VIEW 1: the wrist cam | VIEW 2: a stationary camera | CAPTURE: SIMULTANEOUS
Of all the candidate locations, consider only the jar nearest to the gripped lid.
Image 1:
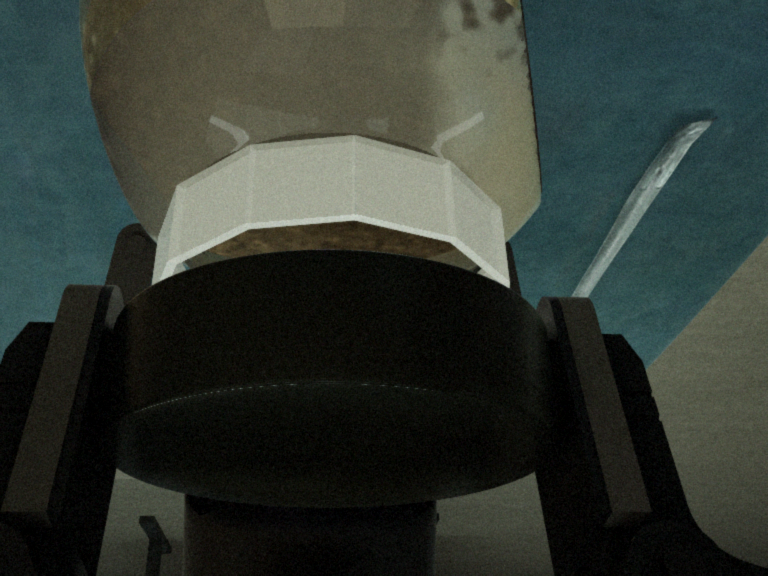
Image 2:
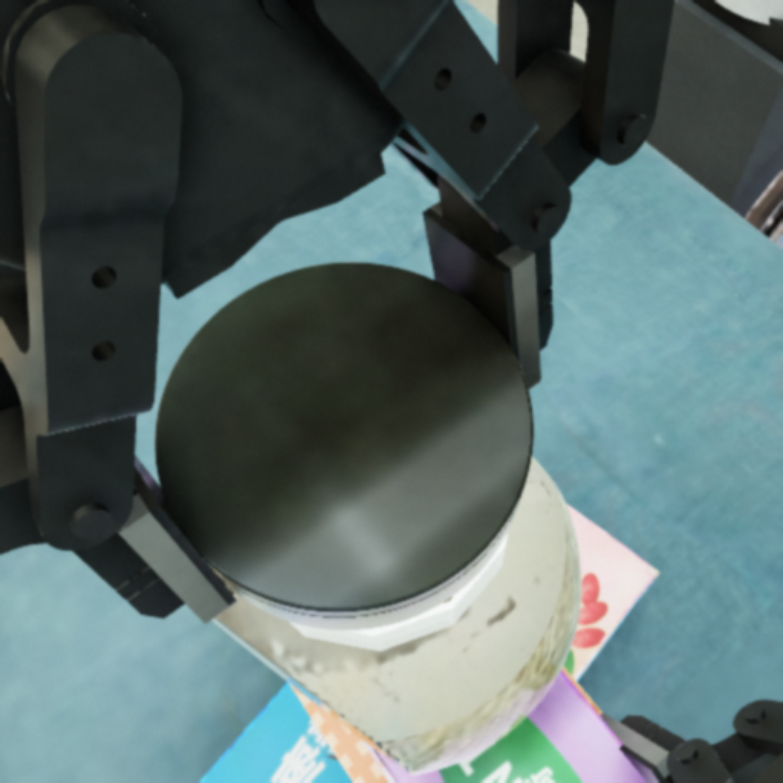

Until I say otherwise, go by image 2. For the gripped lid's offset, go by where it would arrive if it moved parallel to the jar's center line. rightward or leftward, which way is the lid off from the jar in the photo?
leftward

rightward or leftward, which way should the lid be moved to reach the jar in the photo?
rightward

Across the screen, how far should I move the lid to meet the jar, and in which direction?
1.6 mm to the right

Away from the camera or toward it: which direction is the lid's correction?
Toward the camera.

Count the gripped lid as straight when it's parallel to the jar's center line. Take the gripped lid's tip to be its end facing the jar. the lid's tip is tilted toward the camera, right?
no

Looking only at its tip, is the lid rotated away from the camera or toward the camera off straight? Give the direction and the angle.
Away from the camera, 4°

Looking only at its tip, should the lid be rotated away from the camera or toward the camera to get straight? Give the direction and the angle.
Toward the camera, 4°
